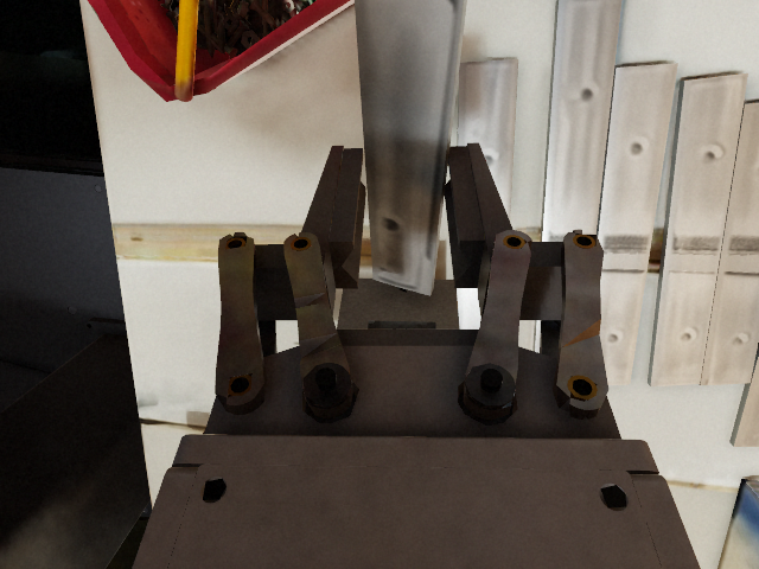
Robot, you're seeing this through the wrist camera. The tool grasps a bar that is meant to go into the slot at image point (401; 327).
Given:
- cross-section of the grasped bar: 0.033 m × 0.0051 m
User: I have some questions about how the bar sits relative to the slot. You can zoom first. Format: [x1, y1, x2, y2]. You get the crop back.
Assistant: [180, 30, 530, 380]
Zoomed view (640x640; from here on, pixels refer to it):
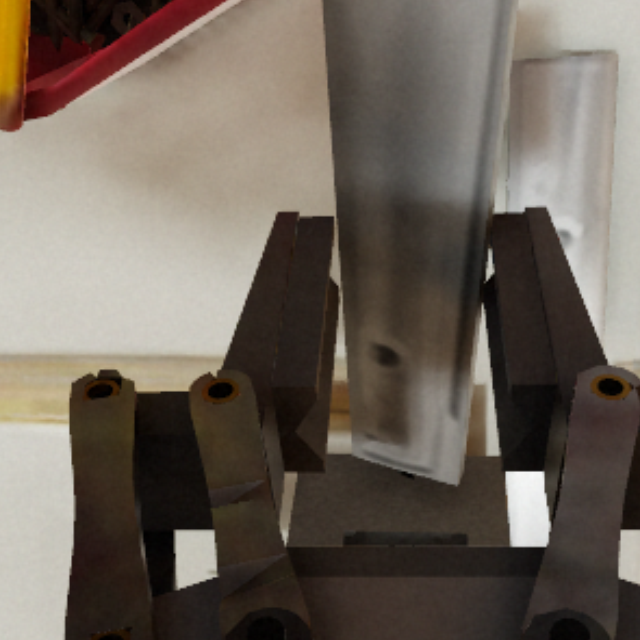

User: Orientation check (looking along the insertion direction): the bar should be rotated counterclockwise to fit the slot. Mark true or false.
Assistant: True

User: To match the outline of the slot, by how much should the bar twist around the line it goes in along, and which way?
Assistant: Anticlockwise, 17°.

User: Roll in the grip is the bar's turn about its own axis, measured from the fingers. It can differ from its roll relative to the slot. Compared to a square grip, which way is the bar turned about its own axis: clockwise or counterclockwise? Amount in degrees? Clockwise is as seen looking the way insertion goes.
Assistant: 19° clockwise

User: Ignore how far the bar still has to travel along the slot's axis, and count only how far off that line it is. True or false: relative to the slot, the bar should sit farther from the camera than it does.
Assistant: False

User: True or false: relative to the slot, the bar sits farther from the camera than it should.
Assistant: True

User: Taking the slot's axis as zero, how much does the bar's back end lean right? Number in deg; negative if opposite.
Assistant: 1

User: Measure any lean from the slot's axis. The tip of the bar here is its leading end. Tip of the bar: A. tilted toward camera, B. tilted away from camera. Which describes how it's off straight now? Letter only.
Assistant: B

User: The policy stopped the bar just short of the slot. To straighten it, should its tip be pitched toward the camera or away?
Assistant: Its tip should be pitched toward the camera.

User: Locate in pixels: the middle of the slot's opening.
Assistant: [405, 542]

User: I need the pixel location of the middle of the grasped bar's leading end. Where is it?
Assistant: [406, 464]

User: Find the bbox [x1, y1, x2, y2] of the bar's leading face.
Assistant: [351, 443, 462, 486]

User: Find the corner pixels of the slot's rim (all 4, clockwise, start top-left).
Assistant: [344, 530], [467, 533], [468, 555], [342, 552]

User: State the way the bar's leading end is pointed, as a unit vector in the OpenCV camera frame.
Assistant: [0.03, 0.58, 0.82]

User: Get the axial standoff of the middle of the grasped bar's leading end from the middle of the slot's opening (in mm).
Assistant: 13.2

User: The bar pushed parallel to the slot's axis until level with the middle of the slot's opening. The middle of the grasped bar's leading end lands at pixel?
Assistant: [406, 494]
